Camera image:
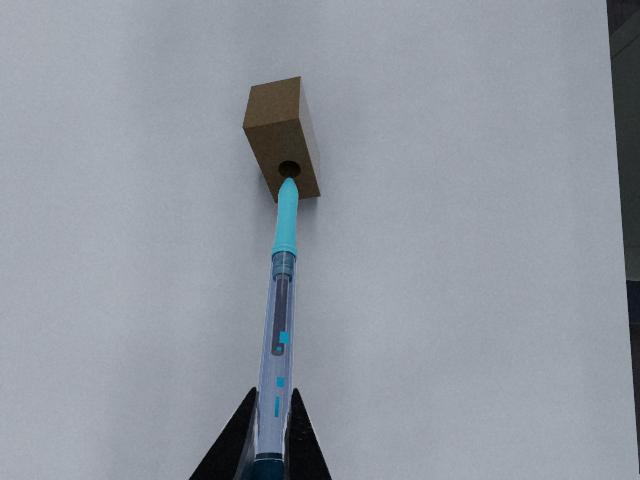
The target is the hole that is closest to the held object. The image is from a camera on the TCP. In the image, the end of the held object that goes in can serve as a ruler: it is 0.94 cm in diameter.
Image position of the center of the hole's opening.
(289, 169)
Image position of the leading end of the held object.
(289, 174)
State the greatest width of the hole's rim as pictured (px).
23 px
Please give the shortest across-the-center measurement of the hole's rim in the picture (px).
17 px
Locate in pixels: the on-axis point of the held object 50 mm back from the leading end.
(284, 249)
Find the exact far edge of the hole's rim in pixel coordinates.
(289, 178)
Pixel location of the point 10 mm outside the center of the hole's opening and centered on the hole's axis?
(288, 183)
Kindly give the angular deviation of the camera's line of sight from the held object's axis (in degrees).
37°
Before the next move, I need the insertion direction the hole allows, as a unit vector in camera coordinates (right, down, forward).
[-0.01, -0.78, 0.63]
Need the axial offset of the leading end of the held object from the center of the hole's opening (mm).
1.6 mm
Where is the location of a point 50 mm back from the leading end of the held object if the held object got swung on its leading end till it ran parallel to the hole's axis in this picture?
(284, 255)
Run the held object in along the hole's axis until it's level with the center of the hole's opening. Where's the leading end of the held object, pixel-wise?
(290, 172)
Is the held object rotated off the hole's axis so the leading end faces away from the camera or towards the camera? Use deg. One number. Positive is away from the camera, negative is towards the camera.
4
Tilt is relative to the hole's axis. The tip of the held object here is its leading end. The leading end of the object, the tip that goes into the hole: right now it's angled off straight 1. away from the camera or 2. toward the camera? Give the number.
1
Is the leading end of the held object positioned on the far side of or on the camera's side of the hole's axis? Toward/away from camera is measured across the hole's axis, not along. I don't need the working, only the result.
Far side
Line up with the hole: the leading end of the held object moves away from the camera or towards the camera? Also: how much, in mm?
Towards, 1.9 mm
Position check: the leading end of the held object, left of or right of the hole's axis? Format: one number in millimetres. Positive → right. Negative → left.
0.3
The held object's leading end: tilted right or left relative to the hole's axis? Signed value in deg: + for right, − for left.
0
